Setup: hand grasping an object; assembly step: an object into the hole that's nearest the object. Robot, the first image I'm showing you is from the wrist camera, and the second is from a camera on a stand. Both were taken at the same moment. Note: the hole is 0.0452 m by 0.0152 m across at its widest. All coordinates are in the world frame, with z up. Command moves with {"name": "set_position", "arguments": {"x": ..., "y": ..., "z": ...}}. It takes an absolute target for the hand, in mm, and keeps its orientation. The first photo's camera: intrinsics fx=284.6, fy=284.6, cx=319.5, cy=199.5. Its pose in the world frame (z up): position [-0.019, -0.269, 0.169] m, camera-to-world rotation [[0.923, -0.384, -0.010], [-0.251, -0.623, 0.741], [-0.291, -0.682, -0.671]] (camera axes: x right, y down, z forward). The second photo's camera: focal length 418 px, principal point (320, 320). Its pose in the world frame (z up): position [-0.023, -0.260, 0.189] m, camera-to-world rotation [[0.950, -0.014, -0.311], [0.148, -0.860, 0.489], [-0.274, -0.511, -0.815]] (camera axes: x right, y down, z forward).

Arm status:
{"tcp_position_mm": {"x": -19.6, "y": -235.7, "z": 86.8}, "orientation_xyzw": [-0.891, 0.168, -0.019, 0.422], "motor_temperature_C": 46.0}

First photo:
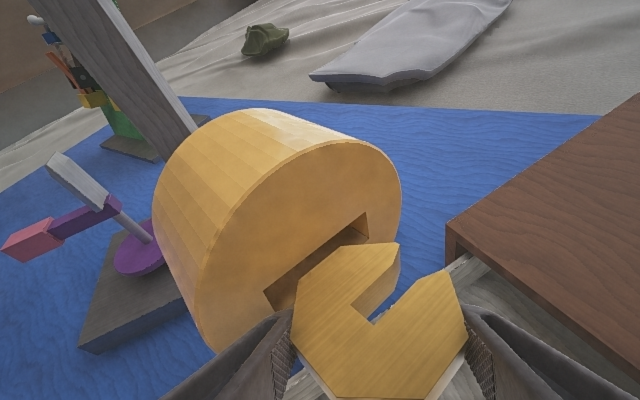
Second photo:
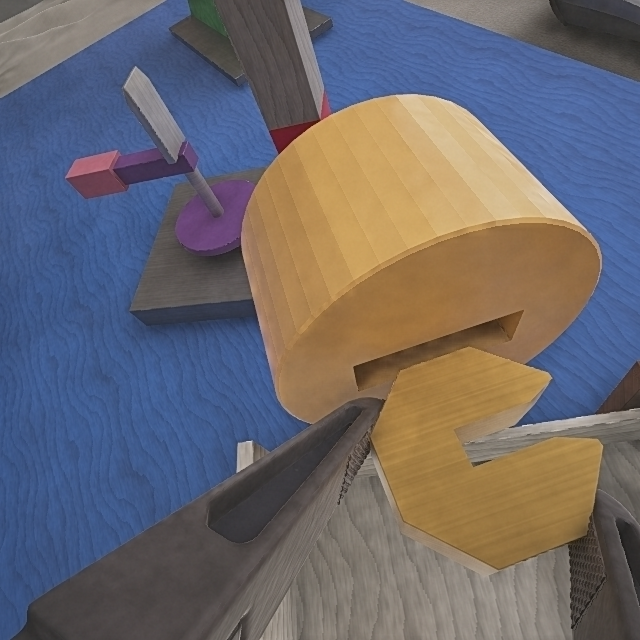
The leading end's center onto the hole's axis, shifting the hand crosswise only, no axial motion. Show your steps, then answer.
Now at {"x": -19.6, "y": -235.7, "z": 86.8}
Move by {"x": 3.1, "y": 1.5, "z": 0.0}
x: -19.6 + 3.1 = -16.5
y: -235.7 + 1.5 = -234.2
z: 86.8 + 0.0 = 86.8
So: {"name": "set_position", "arguments": {"x": -16.5, "y": -234.2, "z": 86.8}}
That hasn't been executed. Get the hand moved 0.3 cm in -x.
{"name": "set_position", "arguments": {"x": -22.6, "y": -235.7, "z": 86.8}}
